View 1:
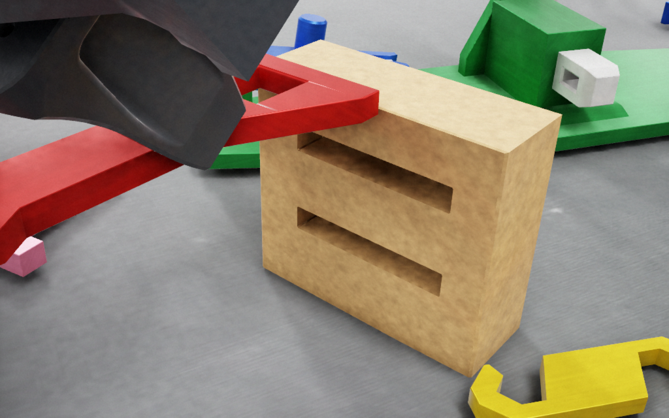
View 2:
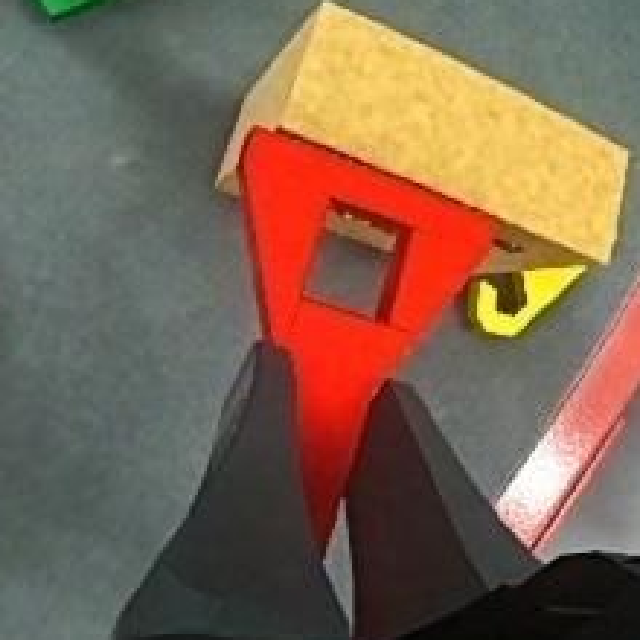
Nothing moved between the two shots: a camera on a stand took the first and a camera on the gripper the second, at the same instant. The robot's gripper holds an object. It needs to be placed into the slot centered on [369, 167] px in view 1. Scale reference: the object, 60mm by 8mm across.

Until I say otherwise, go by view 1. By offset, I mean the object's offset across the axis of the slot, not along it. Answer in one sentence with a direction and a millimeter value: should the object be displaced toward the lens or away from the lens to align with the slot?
It should be displaced 5.3 mm toward the lens.

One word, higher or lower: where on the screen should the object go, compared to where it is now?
lower

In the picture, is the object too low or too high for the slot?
It's too high in the picture.
